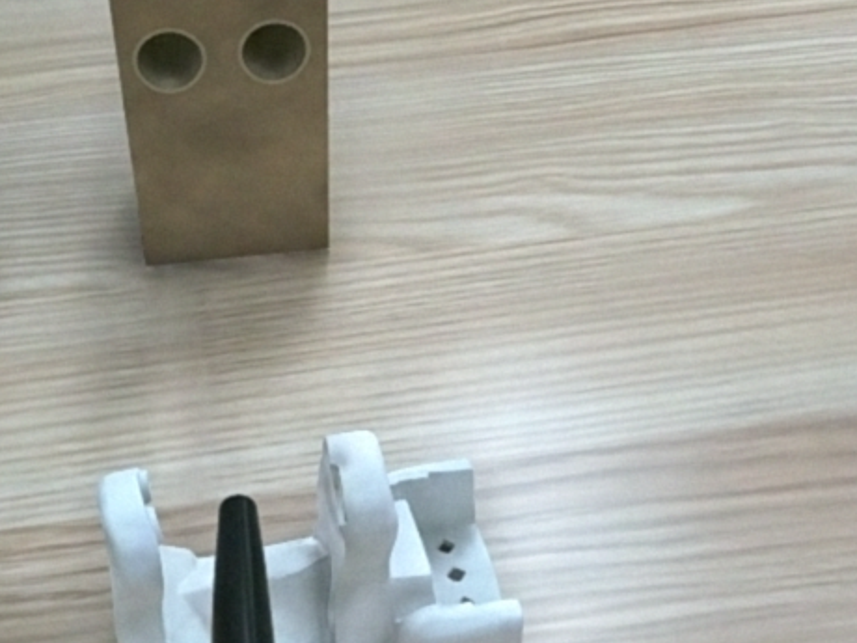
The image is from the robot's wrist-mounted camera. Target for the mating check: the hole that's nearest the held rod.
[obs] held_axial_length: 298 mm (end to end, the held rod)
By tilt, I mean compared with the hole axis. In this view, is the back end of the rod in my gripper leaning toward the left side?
Yes

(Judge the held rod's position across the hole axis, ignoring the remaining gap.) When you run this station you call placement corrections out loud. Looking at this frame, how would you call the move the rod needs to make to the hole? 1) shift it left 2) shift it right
1

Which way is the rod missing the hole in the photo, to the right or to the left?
It's missing it to the right.

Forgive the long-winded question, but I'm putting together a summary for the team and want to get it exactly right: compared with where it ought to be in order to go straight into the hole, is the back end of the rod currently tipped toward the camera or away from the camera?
Toward

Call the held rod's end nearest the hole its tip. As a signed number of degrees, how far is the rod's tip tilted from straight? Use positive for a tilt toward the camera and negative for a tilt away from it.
-6.5°

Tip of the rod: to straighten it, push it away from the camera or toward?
Toward
